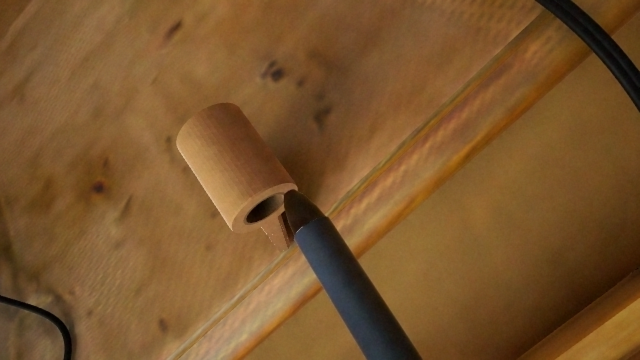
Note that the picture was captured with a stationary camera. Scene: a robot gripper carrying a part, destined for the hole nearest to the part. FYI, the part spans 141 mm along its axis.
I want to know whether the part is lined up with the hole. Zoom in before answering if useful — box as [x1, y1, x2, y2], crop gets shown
[190, 120, 400, 330]
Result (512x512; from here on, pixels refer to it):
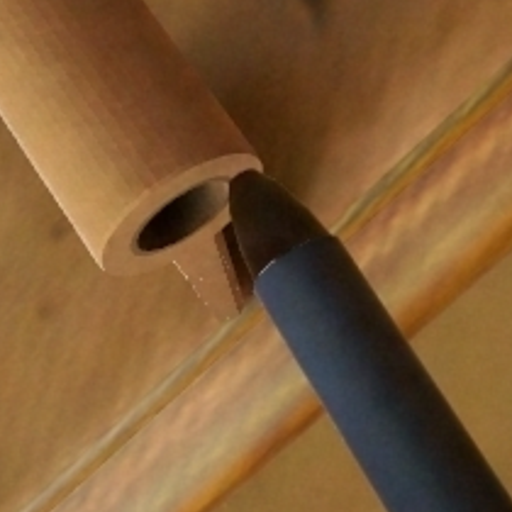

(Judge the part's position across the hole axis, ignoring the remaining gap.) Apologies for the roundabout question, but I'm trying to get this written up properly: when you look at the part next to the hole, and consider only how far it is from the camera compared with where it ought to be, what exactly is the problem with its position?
It's too close to the camera

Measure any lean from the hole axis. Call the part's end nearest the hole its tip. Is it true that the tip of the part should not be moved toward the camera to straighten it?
No

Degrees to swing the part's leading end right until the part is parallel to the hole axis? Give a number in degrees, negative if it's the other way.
-4

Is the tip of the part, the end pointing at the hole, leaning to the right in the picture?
Yes

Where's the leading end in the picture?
[241, 176]

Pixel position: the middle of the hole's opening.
[183, 216]

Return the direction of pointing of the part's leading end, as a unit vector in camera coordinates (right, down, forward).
[-0.49, -0.71, 0.51]

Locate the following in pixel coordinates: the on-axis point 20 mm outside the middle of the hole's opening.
[285, 362]

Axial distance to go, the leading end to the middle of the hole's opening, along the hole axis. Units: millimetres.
2.4 mm

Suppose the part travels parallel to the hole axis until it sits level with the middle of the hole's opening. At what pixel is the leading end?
[228, 159]

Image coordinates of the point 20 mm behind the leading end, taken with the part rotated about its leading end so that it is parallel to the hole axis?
[350, 326]
